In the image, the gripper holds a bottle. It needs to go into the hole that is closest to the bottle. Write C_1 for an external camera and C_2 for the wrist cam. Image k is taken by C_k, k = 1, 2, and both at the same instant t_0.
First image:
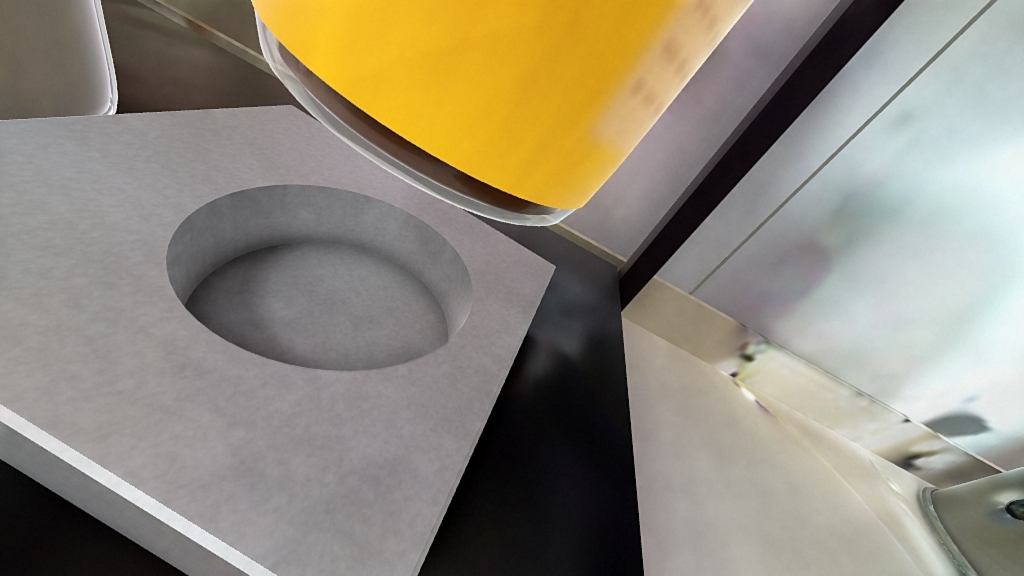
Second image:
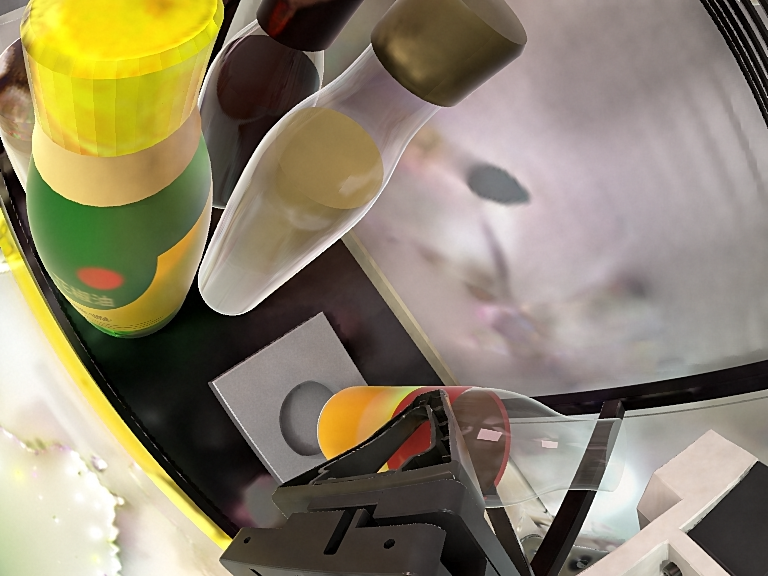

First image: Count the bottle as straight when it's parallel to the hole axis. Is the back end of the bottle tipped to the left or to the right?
right

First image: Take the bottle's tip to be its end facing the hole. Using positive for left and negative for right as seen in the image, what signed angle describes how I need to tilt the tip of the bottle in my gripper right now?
-7°

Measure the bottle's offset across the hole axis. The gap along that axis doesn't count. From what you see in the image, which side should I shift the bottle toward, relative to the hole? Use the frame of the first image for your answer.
The left

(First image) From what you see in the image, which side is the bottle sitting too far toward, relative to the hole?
The right

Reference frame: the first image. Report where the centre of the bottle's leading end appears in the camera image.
(441, 132)

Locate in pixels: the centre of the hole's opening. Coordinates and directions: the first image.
(350, 258)

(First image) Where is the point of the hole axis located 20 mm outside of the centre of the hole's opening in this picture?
(368, 174)

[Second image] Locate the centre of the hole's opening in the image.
(318, 419)

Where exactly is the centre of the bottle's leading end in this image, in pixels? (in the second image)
(351, 428)

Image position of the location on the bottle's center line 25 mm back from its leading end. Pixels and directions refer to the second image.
(376, 433)

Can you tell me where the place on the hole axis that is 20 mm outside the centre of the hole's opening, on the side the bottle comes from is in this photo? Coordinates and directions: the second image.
(330, 420)

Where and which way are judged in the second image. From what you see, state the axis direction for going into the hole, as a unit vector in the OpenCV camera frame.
[-0.55, 0.25, 0.80]

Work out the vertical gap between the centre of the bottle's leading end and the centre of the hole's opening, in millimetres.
31.9 mm

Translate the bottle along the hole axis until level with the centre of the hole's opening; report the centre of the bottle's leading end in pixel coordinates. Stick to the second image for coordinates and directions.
(329, 425)

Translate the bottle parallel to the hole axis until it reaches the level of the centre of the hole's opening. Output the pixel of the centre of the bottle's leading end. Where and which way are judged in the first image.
(395, 271)

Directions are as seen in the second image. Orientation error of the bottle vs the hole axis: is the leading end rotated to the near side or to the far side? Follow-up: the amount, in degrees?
near side, 7°

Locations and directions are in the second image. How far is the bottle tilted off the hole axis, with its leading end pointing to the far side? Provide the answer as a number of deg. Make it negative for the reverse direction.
-7
